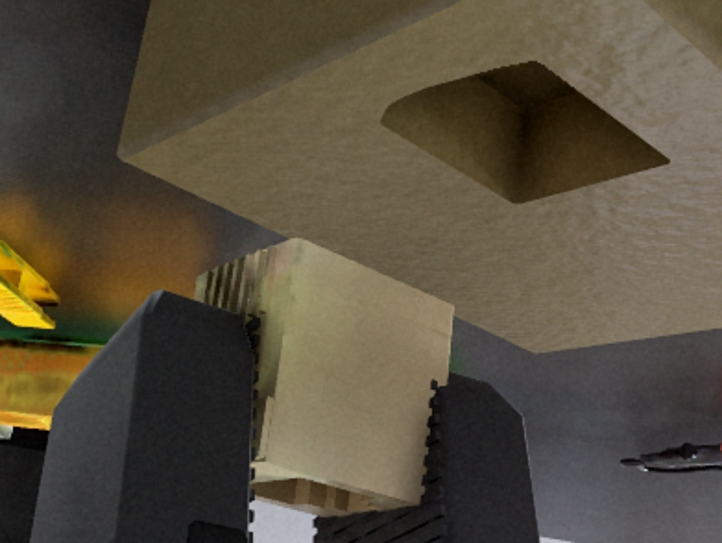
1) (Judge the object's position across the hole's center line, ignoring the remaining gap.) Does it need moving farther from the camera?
No.
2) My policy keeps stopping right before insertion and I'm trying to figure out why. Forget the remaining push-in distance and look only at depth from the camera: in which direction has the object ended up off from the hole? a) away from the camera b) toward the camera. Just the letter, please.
a
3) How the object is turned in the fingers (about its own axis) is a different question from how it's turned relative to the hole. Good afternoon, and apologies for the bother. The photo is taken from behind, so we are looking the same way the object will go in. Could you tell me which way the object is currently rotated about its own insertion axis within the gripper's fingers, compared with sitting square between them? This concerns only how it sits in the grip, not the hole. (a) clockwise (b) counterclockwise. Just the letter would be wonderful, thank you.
a
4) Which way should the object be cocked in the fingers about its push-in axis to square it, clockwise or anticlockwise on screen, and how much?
anticlockwise, 9°
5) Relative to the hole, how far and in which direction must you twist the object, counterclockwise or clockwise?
Twist it 3° clockwise.
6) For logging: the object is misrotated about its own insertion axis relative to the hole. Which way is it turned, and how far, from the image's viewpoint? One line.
counterclockwise 3 degrees
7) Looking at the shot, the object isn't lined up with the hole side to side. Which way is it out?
Left
